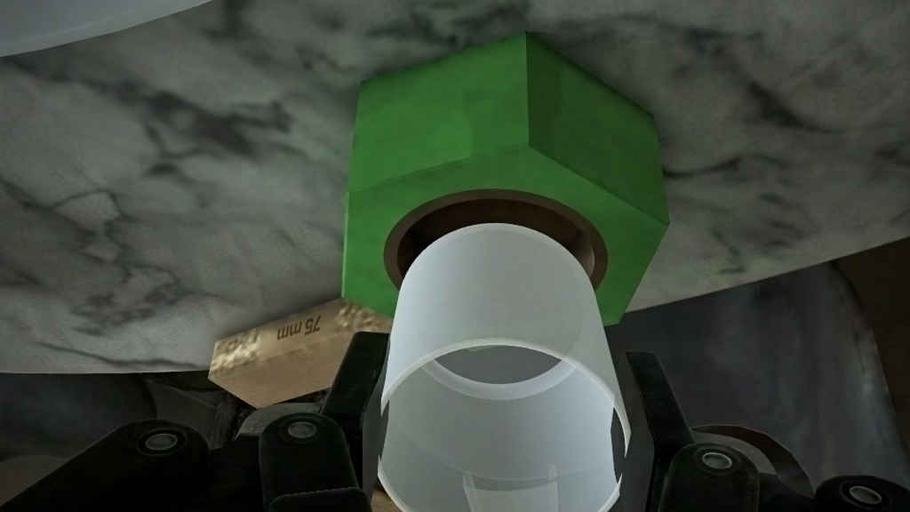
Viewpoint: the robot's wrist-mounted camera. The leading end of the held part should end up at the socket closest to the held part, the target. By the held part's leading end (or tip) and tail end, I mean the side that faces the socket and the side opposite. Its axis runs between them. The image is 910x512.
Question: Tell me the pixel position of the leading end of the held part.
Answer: (497, 310)

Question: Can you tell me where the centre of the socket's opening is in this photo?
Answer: (495, 264)

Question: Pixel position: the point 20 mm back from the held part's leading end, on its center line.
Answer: (497, 360)

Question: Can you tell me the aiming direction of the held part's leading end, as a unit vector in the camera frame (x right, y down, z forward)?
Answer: [0.04, -0.46, 0.89]

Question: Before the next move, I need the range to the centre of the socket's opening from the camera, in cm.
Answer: 20.9 cm

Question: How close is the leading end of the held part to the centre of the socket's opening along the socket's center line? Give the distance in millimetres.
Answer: 12.8 mm

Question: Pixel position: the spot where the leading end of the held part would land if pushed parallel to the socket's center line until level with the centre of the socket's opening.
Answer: (497, 264)

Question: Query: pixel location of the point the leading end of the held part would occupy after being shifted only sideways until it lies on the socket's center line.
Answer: (495, 310)

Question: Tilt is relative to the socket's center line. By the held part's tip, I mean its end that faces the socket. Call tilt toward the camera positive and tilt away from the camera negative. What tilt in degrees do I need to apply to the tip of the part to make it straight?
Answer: +26°

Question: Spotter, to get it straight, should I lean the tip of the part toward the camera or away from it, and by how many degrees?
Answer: Toward the camera, 26°

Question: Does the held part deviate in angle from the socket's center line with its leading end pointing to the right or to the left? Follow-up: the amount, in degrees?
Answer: 0°
